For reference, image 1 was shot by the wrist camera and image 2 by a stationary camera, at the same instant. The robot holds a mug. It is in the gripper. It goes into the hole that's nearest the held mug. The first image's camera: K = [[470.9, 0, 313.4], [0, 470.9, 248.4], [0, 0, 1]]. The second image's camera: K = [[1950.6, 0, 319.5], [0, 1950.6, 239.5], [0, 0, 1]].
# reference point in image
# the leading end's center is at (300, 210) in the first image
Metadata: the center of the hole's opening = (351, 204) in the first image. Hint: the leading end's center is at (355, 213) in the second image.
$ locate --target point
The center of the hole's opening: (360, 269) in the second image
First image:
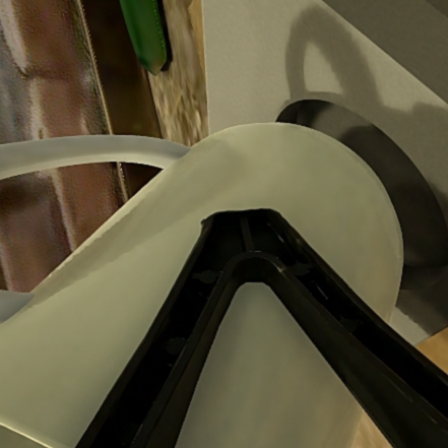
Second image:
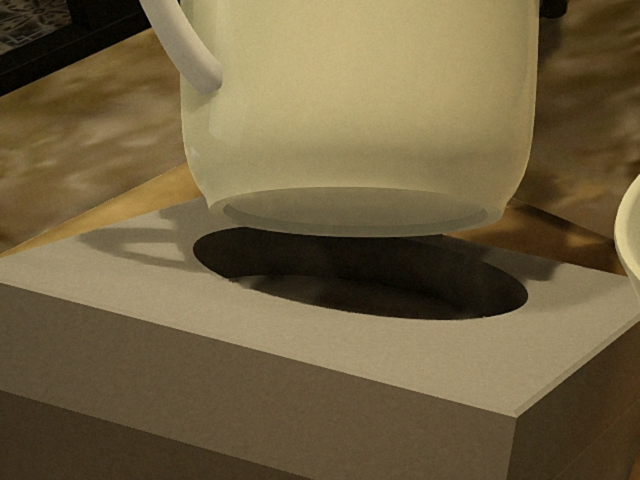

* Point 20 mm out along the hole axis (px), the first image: (310, 240)
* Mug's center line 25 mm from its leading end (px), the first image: (267, 263)
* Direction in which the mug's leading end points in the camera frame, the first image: [0.37, -0.68, 0.64]
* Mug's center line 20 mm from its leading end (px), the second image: (357, 124)
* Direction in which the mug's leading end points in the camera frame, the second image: [-0.02, 0.99, -0.16]
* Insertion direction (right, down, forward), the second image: [-0.14, 0.96, 0.23]
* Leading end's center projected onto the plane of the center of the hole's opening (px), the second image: (346, 277)
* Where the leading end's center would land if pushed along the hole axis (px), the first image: (329, 185)
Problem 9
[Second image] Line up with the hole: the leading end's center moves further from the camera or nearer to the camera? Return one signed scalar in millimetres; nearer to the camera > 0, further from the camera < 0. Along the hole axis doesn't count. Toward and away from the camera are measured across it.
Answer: -10
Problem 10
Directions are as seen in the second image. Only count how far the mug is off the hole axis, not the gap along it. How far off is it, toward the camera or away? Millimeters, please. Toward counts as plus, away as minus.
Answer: +10 mm
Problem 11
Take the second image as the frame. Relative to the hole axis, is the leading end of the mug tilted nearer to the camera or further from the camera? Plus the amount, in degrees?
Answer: Nearer, 22.3 deg
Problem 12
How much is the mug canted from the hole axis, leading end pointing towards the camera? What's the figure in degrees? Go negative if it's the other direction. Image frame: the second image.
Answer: 22.3
